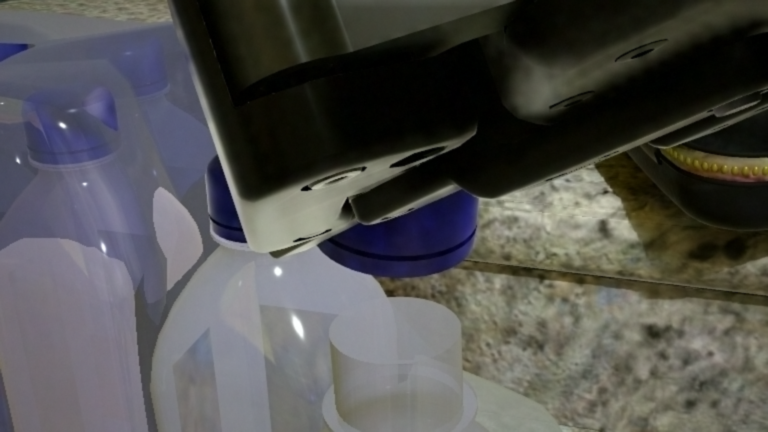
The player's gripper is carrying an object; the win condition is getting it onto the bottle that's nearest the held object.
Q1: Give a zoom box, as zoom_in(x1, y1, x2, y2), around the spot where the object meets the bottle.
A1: zoom_in(240, 100, 540, 400)
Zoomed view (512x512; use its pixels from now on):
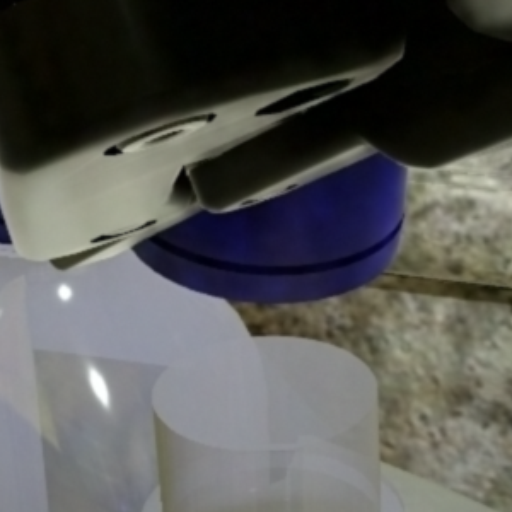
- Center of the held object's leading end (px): (261, 227)
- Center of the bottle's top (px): (264, 389)
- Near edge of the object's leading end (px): (263, 305)
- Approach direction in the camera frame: [0.04, 0.91, 0.41]
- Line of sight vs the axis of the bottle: 60°
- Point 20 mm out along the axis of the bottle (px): (258, 232)
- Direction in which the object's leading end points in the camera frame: [-0.06, 0.86, 0.50]
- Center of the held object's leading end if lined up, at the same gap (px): (257, 227)
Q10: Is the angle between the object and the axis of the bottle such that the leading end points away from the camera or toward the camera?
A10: Away
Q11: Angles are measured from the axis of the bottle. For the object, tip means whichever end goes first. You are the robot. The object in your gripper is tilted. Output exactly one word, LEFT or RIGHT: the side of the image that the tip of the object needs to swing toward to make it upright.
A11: RIGHT
